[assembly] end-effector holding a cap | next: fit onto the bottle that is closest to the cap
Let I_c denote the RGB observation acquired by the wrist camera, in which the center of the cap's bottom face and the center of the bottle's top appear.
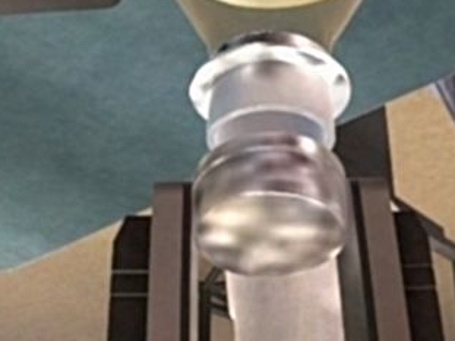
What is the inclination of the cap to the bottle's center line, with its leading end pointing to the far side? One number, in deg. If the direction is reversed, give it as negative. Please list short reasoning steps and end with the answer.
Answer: Leading end at (268, 184)
10 mm back along its center line: (271, 228)
If it were straight, that would be at (269, 234)
The difference has a component of 4.8 px to the near side
At about 2.26 px/mm, that's 4.8 / 2.26 = 2.1 mm
Its rear end leans asin(2.1 / 10) = 12° that way, so its leading end points to the far side
Answer: 12
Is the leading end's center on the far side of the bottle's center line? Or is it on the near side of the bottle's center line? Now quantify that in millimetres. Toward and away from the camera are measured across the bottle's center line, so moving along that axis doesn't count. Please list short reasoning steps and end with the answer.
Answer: Leading end at (268, 184), bottle at (270, 142)
Gap along the axis ≈ 10.3 mm
Pushed straight on, it lands at (267, 135)
Its miss has a component of 6.7 px to the near side
Scale that way ≈ 2.68 px/mm
Offset = 6.7 / 2.68 = 2.5 mm
Answer: Near side, 2.5 mm
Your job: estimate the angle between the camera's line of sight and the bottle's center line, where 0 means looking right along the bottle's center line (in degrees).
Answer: 59°
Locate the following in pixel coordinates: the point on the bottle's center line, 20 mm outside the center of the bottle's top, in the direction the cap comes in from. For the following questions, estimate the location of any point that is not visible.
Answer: (272, 238)
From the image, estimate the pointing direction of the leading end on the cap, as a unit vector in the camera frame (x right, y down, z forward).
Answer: [-0.03, -0.81, 0.59]
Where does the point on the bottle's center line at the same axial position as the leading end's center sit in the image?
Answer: (271, 190)
